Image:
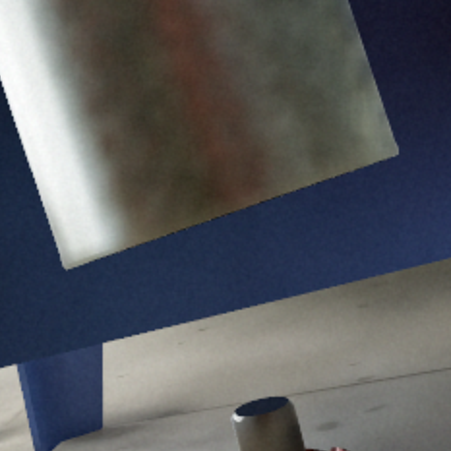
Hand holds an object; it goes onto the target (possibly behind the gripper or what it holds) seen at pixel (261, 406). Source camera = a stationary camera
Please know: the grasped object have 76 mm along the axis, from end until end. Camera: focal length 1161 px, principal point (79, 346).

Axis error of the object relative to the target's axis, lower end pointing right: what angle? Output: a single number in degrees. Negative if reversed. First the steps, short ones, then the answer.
Lower end at (228, 213)
30 mm back along its center line: (171, 44)
If it were straight, that would be at (184, 38)
The difference has a component of 13.6 px left
At about 6.05 px/mm, that's 13.6 / 6.05 = 2.2 mm
Its rear end leans asin(2.2 / 30) = 4° that way, so its lower end points right
Answer: 4
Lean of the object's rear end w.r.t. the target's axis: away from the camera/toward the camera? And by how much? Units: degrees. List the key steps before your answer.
If it were straight, the object would be seen about 83° from end-on
It's seen about 90° from end-on
Its rear end leans 90 - 83 = 7° away from the camera, so its lower end points toward the camera
Answer: 7° away
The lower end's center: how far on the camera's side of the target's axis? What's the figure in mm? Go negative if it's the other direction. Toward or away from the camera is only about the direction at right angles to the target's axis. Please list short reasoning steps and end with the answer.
Lower end at (228, 213), target at (261, 406)
Gap along the axis ≈ 35.7 mm
Pushed straight on, it lands at (277, 409)
Its miss has a component of 6.9 px toward the camera
Scale that way ≈ 1.61 px/mm
Offset = 6.9 / 1.61 = 4.3 mm
Answer: 4.3
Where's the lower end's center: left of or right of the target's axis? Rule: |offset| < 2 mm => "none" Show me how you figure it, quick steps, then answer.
Lower end at (228, 213), target at (261, 406)
Gap along the axis ≈ 35.7 mm
Pushed straight on, it lands at (277, 409)
Its miss has a component of 15.3 px right
Scale that way ≈ 5.67 px/mm
Offset = 15.3 / 5.67 = 2.7 mm
Answer: right
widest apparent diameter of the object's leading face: 354 px
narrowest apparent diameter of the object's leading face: 1 px
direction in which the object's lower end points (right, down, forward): [0.33, 0.94, 0.06]
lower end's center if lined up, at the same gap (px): (212, 215)
